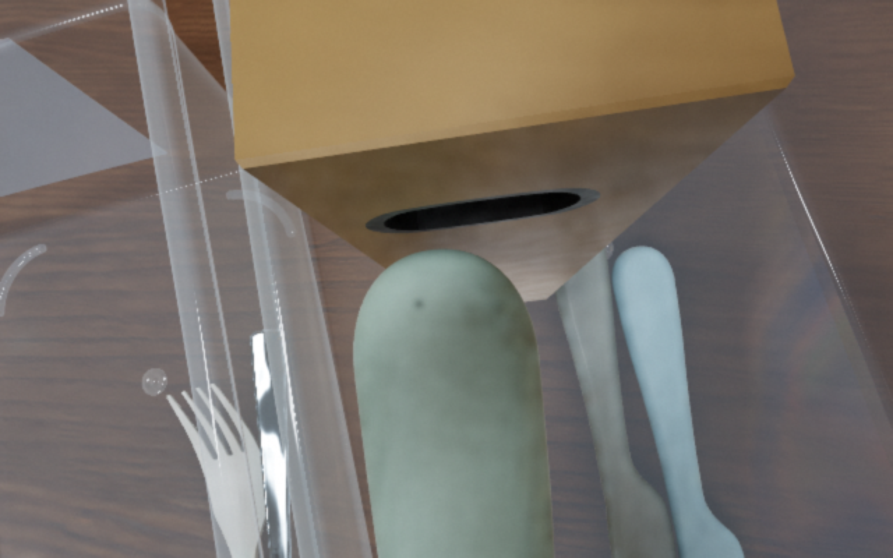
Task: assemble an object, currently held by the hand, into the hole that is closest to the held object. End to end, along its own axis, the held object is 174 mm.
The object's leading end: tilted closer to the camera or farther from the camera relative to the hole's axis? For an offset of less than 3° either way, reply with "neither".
neither
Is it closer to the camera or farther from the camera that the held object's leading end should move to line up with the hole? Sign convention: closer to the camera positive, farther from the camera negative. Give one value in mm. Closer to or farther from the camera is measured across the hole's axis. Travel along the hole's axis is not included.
3.9
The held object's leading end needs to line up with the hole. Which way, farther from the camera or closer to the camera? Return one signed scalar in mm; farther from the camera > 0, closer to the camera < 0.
-3.9
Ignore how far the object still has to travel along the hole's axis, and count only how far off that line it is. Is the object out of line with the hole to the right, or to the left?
left
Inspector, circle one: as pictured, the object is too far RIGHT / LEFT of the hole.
Left
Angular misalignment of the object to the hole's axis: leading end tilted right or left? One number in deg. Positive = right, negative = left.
0
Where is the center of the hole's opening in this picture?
(480, 212)
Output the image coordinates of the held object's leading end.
(431, 250)
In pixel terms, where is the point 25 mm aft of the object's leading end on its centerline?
(454, 458)
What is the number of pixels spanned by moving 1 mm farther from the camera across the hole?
2.5
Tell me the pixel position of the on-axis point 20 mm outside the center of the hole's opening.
(501, 385)
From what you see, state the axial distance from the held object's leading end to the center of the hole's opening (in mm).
3.0 mm
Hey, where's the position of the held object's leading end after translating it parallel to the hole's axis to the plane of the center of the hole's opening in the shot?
(429, 227)
